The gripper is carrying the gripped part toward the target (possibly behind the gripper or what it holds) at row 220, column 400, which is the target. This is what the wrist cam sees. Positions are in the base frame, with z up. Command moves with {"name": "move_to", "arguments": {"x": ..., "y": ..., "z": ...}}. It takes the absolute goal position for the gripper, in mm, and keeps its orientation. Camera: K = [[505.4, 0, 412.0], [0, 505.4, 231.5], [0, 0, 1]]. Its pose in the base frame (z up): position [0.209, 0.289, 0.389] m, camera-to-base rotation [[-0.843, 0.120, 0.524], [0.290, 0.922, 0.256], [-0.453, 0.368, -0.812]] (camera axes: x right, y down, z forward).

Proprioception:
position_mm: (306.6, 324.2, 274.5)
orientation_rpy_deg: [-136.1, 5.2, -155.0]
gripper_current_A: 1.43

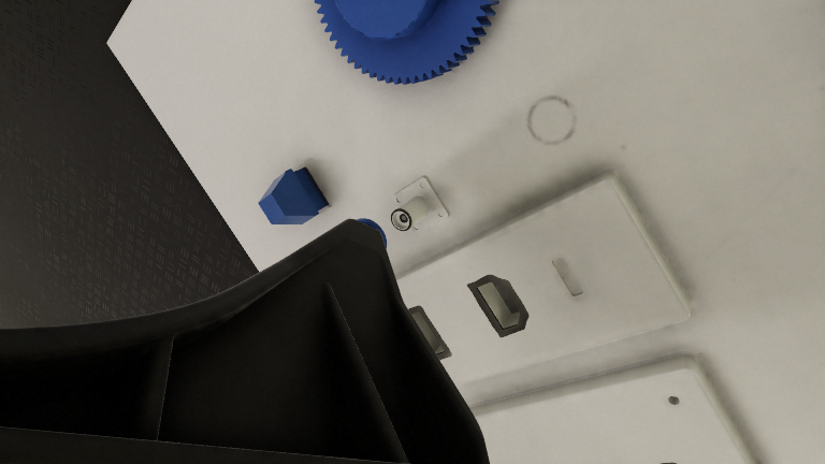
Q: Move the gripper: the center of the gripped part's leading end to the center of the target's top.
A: {"name": "move_to", "arguments": {"x": 306.1, "y": 325.6, "z": 253.7}}
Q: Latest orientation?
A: [-136.1, 5.2, -155.0]
